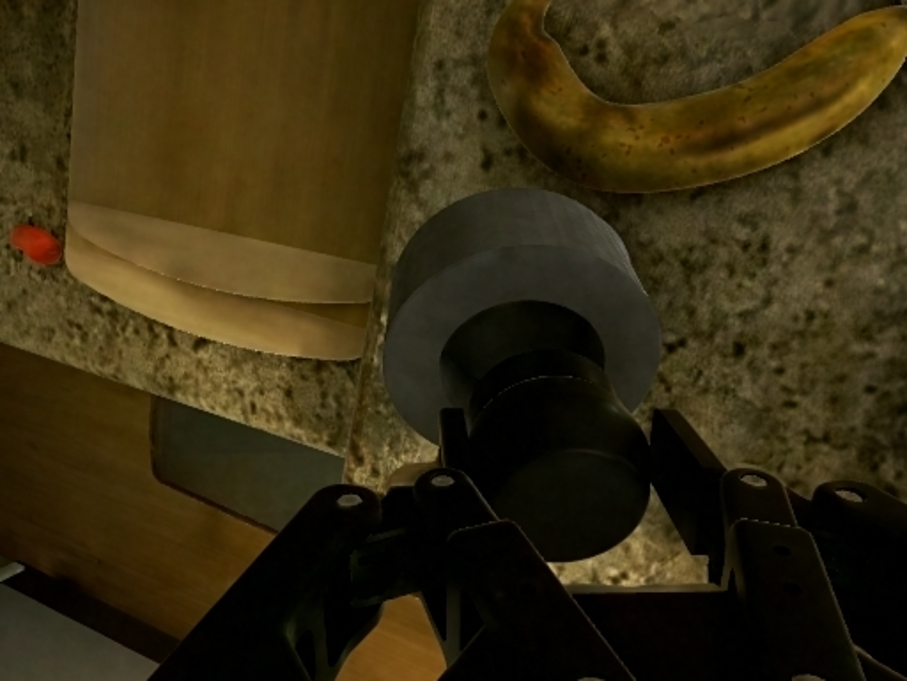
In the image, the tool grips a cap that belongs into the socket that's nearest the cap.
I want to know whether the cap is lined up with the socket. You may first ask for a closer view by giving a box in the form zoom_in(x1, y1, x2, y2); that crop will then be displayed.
zoom_in(320, 200, 720, 600)
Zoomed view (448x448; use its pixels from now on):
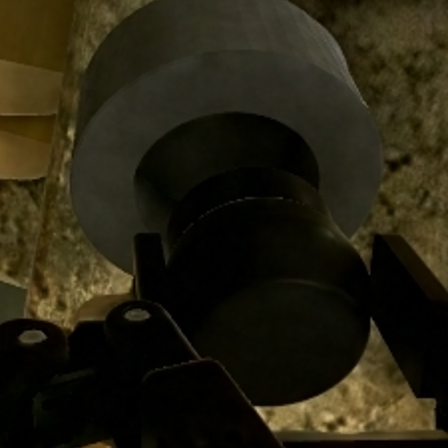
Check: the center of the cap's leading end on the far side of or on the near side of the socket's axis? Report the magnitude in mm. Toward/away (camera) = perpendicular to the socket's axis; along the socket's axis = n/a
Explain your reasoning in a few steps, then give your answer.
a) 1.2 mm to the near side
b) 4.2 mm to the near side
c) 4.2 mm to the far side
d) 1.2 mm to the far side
Leading end at (248, 236), socket at (225, 190)
Gap along the axis ≈ 16.9 mm
Pushed straight in, it lands at (240, 198)
Its miss has a component of 10.5 px to the far side
Scale that way ≈ 2.48 px/mm
Offset = 10.5 / 2.48 = 4.2 mm
Answer: c
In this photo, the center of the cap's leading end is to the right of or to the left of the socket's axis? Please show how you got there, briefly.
Leading end at (248, 236), socket at (225, 190)
Gap along the axis ≈ 16.9 mm
Pushed straight in, it lands at (240, 198)
Its miss has a component of 13.2 px right
Scale that way ≈ 3.28 px/mm
Offset = 13.2 / 3.28 = 4.0 mm
Answer: right
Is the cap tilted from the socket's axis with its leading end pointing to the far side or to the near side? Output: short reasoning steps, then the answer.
If it were straight, the cap would be seen about 45° from end-on
It's seen about 38° from end-on
Its tail end leans 45 - 38 = 7° to the near side, so its leading end points to the far side
Answer: far side
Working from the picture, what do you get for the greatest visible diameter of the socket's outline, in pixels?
188
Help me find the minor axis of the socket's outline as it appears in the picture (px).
143
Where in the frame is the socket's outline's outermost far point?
(238, 255)
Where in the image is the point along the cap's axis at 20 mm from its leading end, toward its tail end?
(259, 283)
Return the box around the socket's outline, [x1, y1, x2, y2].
[132, 112, 319, 256]
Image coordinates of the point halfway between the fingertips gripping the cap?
(261, 261)
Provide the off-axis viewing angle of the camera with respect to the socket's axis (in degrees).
40
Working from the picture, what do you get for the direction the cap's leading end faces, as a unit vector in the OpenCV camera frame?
[-0.02, -0.50, 0.86]
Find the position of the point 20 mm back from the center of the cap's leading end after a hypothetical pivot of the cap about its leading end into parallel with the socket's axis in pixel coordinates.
(259, 289)
